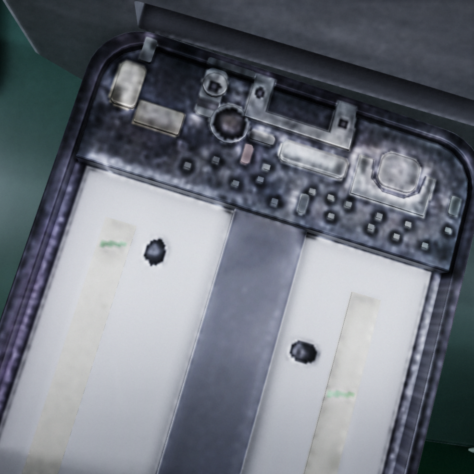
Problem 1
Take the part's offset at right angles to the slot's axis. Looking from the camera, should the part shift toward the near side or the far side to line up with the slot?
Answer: Near side
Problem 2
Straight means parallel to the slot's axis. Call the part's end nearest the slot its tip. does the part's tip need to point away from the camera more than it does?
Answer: no
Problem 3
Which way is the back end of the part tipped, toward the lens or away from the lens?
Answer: Toward the lens
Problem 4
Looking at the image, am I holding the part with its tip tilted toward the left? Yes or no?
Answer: No
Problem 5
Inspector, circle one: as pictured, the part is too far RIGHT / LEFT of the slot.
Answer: Left
